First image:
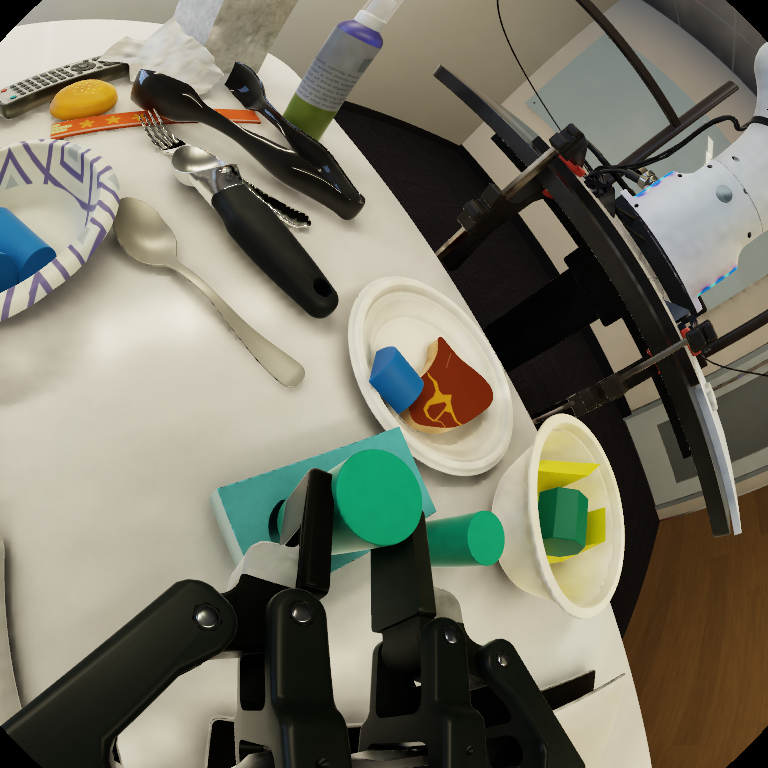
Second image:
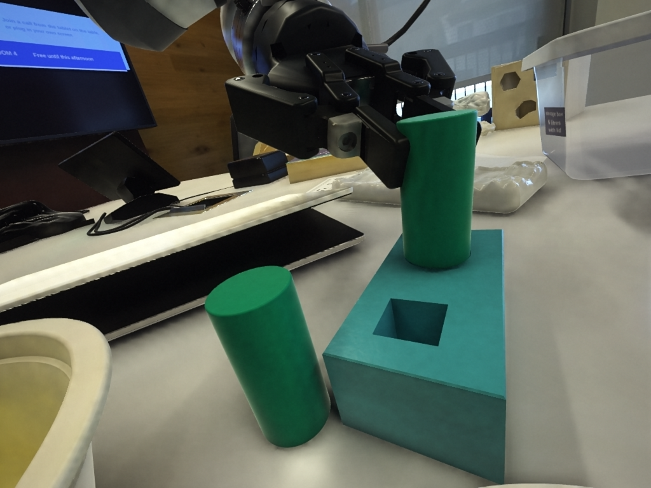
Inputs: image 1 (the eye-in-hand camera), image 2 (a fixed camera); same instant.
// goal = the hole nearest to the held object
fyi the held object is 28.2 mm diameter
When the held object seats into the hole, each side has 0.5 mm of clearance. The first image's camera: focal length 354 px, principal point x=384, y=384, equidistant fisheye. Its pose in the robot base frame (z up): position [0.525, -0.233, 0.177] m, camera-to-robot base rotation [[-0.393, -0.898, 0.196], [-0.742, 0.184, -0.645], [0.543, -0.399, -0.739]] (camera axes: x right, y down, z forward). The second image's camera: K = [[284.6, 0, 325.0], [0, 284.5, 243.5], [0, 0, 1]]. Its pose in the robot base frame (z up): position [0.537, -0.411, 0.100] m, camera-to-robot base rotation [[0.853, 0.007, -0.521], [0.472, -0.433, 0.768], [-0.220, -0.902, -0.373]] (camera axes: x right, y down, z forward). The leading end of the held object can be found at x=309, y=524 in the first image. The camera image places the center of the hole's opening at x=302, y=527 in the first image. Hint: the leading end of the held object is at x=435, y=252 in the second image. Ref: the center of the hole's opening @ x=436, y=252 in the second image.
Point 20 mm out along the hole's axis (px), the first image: x=320, y=525
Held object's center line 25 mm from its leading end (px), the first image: x=333, y=515
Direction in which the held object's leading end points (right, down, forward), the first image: [-0.52, 0.46, 0.71]
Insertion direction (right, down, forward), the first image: [-0.54, 0.40, 0.74]
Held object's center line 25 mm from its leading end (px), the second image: x=435, y=200
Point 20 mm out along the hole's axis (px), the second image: x=432, y=213
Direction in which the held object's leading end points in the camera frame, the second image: [0.16, 0.89, 0.42]
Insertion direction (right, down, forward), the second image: [0.22, 0.90, 0.37]
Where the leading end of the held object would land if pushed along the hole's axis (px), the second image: x=435, y=256
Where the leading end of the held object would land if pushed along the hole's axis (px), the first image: x=308, y=524
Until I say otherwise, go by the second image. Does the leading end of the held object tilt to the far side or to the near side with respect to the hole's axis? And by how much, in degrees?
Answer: Far side, 2°
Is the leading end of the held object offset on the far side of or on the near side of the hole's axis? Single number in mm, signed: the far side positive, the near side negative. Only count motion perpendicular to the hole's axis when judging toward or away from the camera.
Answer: -3.1
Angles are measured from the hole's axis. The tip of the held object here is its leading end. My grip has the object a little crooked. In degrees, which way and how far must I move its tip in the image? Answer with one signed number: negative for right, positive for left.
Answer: -4°
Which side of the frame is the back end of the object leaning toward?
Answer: Right
